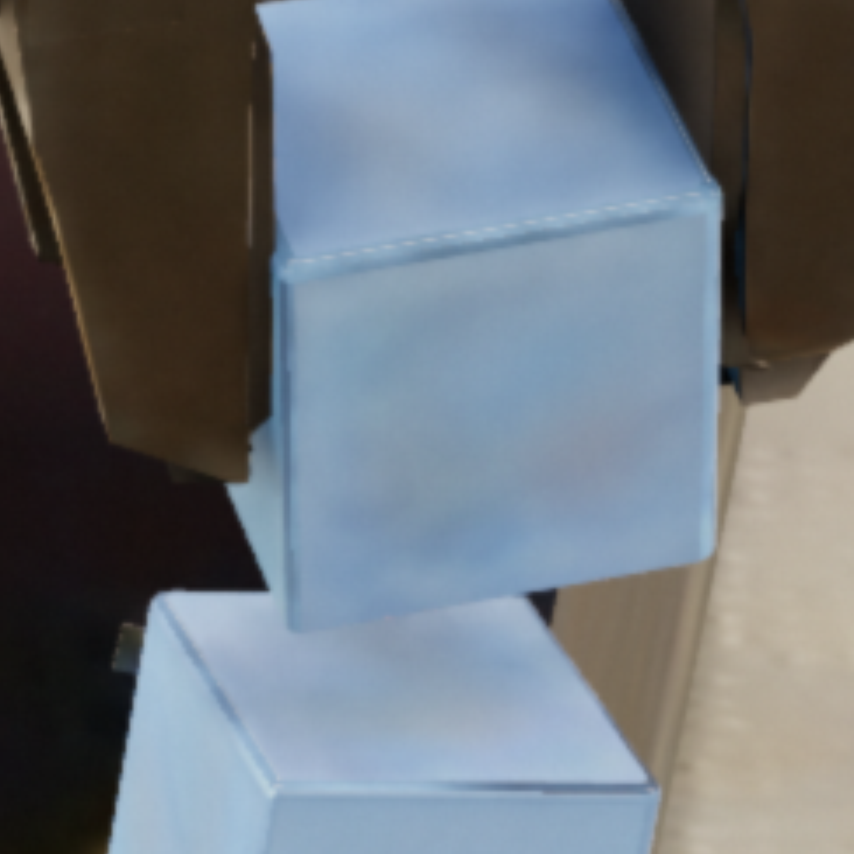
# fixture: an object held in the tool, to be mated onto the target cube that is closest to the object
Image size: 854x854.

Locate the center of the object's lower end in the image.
(445, 463)

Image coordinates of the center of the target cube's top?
(405, 685)

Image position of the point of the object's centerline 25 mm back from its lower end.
(443, 158)

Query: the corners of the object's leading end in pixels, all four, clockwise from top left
(176, 371), (594, 299), (722, 559), (288, 637)

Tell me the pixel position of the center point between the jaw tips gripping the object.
(451, 333)

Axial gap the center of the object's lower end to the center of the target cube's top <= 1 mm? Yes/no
No

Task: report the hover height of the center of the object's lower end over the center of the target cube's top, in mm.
16.3 mm

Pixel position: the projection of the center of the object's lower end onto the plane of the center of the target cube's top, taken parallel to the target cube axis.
(404, 683)

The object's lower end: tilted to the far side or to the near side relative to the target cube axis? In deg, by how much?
Far side, 15°

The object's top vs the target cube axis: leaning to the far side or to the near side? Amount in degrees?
Near side, 15°

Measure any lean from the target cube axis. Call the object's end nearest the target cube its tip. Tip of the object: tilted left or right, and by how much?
Right by 9°

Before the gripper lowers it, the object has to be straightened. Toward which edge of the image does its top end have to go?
Right

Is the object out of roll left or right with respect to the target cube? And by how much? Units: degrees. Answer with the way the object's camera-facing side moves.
Left, 1°
